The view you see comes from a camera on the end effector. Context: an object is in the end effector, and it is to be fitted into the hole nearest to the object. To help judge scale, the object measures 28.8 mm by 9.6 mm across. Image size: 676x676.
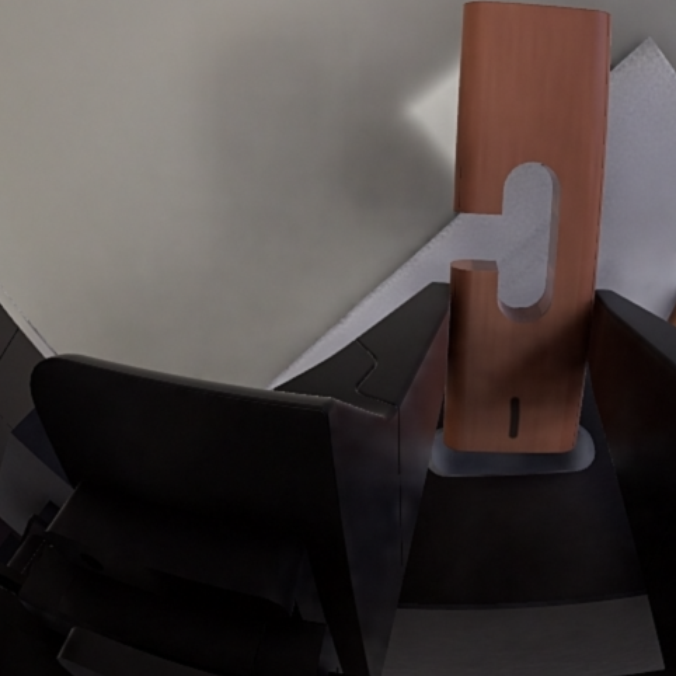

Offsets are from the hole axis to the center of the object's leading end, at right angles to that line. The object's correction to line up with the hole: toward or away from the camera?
Away

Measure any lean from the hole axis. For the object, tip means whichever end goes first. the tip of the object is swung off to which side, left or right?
left

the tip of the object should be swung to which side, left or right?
right

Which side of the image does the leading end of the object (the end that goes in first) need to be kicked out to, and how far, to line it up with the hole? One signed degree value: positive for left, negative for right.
-4°

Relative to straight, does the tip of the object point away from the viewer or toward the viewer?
toward
